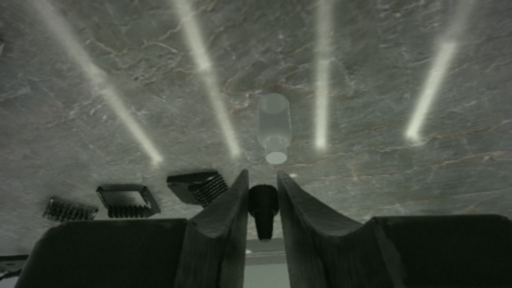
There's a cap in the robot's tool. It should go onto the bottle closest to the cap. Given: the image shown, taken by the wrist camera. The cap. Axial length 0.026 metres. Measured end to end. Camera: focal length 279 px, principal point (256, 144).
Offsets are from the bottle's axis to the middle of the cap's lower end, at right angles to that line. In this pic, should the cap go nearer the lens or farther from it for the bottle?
Nearer
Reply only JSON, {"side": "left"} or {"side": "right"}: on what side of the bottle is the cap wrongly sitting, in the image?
{"side": "left"}
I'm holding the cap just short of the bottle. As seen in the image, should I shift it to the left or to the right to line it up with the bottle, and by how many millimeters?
To the right, 8.0 mm
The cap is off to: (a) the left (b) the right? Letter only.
a
